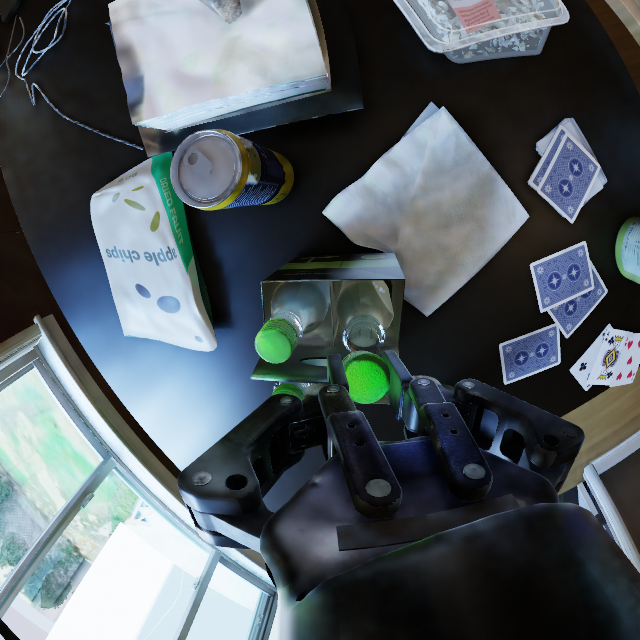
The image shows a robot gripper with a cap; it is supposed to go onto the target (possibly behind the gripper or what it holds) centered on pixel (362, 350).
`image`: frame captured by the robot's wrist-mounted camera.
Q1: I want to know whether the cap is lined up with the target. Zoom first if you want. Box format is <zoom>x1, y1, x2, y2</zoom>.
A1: <zoom>290, 310, 410, 430</zoom>
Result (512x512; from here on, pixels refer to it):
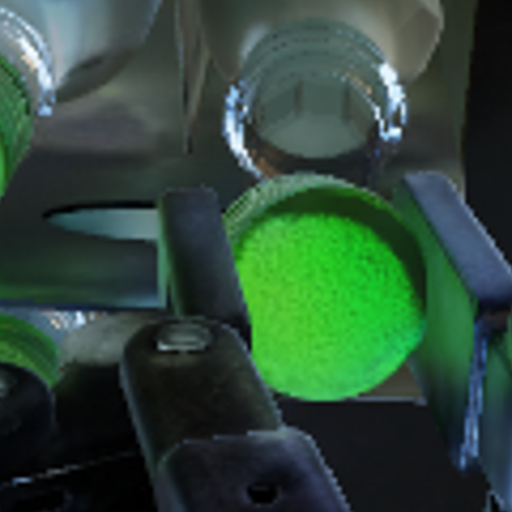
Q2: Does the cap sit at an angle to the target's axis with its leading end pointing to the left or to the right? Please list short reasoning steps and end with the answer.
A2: Leading end at (302, 274)
10 mm back along its center line: (317, 286)
If it were straight, that would be at (299, 317)
The difference has a component of 15.3 px to the right
At about 8.32 px/mm, that's 15.3 / 8.32 = 1.8 mm
Its back end leans asin(1.8 / 10) = 10° that way, so its leading end points to the left
Final answer: left
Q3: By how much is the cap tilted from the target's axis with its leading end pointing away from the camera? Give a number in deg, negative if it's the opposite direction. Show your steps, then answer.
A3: Leading end at (302, 274)
10 mm back along its center line: (317, 286)
If it were straight, that would be at (299, 317)
The difference has a component of 27.9 px nearer to the camera
At about 7.0 px/mm, that's 27.9 / 7.0 = 4.0 mm
Its back end leans asin(4.0 / 10) = 24° that way, so its leading end points further from the camera
Final answer: 24
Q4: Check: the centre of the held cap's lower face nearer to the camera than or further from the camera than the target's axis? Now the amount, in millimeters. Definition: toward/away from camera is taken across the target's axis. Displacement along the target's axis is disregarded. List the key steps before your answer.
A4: Leading end at (302, 274), target at (311, 174)
Gap along the axis ≈ 26.9 mm
Pushed straight on, it lands at (309, 177)
Its miss has a component of 3.3 px further from the camera
Scale that way ≈ 6.16 px/mm
Offset = 3.3 / 6.16 = 0.5 mm
Final answer: 0.5 mm further
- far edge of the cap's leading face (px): (304, 373)
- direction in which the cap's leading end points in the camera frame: [-0.05, 0.03, 1.00]
